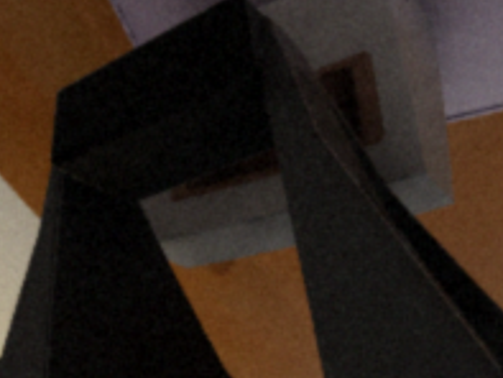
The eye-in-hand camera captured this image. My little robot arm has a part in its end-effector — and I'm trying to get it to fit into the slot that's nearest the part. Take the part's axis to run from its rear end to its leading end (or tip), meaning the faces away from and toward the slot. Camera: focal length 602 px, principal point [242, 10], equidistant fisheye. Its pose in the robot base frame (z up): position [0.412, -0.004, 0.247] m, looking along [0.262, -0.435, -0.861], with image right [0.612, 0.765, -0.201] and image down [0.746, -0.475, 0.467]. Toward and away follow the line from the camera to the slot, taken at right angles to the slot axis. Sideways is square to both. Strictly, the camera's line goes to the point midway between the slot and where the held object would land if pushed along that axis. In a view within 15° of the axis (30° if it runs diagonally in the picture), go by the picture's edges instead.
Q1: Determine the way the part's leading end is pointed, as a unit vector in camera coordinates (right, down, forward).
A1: [0.55, 0.53, 0.65]

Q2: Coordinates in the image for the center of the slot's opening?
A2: [266, 131]

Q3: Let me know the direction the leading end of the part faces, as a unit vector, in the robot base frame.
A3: [0.90, -0.11, -0.42]

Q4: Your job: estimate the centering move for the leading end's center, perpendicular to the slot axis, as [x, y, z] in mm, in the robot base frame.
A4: [-5.6, -0.6, -12.0]

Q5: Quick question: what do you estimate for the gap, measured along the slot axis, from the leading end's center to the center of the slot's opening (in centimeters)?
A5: 2.59 cm

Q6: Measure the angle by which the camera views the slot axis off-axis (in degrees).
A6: 40°

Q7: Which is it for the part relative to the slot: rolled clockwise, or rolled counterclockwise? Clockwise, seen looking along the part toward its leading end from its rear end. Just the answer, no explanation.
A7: counterclockwise

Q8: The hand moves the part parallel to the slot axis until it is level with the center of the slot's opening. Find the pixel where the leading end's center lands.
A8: [273, 174]

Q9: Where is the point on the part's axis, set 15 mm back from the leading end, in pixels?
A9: [171, 105]

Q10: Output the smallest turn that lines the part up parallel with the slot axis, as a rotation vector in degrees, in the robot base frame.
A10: [0, 0, -1]

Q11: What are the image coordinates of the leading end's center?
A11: [214, 134]

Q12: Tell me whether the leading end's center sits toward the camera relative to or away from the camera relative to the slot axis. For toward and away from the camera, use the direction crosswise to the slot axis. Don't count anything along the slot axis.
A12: toward

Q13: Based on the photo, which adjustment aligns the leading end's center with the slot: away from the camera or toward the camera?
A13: away
